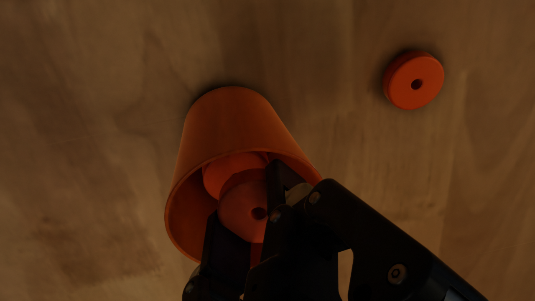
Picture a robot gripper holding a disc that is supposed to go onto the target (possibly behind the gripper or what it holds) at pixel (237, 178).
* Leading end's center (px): (258, 199)
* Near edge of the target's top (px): (231, 150)
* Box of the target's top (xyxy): [202, 150, 271, 204]
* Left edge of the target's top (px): (203, 185)
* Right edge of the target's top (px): (271, 170)
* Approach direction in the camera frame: [-0.17, -0.57, 0.80]
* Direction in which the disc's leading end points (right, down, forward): [-0.01, -0.52, 0.85]
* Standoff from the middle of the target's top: 30 mm
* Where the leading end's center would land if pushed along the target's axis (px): (249, 162)
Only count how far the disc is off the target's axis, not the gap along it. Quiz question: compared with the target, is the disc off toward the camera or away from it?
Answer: Toward it
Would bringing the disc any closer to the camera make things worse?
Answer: Yes
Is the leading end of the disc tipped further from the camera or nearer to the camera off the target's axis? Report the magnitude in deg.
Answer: 5.1° further
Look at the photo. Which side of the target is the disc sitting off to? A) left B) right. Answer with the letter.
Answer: B
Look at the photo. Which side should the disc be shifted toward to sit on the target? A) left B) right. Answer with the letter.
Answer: A
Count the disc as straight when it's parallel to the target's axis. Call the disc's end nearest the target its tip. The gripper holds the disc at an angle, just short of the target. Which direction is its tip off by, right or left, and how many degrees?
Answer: Right, 8.6 degrees
